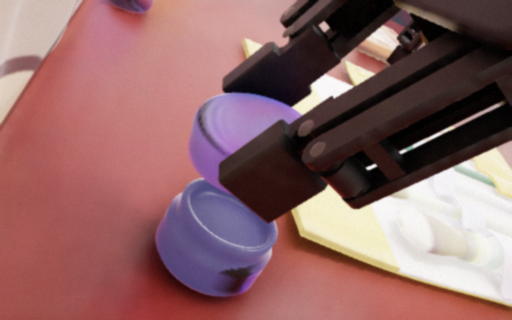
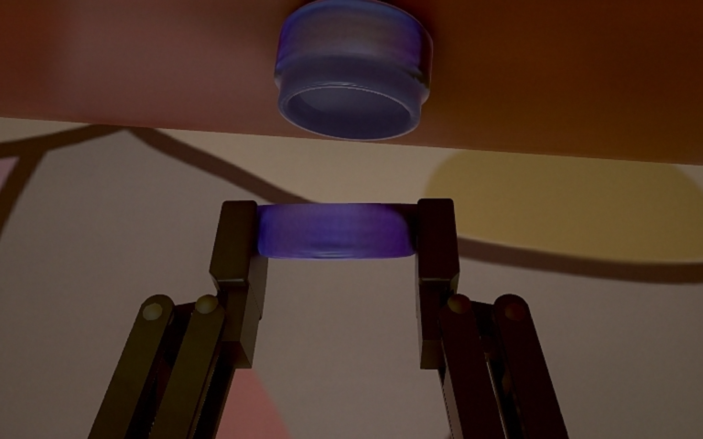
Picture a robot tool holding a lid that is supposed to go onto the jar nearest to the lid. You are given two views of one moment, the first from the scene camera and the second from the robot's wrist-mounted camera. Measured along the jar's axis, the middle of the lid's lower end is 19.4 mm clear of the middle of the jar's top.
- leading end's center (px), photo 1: (250, 157)
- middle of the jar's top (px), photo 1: (231, 212)
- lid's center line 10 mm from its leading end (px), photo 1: (259, 128)
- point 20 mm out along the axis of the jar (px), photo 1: (263, 161)
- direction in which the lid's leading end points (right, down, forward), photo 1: [-0.24, 0.77, 0.59]
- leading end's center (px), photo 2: (338, 205)
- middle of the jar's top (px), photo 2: (348, 115)
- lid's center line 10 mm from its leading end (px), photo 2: (339, 251)
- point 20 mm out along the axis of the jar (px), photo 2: (339, 203)
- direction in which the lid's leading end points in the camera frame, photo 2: [-0.01, -1.00, 0.00]
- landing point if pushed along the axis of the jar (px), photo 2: (347, 121)
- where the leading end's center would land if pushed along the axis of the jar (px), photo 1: (220, 207)
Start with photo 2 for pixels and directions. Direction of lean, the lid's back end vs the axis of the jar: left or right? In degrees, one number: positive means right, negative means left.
6.5
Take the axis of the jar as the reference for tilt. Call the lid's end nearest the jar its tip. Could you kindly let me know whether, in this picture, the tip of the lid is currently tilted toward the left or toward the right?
The tip is tilted toward the left.
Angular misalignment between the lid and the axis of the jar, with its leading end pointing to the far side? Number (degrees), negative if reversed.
-12.9
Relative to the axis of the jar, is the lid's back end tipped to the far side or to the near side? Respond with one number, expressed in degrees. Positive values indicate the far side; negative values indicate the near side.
12.9
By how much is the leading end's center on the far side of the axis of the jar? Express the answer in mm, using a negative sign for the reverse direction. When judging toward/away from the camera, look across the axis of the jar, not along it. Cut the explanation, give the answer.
4
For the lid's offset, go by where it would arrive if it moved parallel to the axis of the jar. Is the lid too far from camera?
Yes
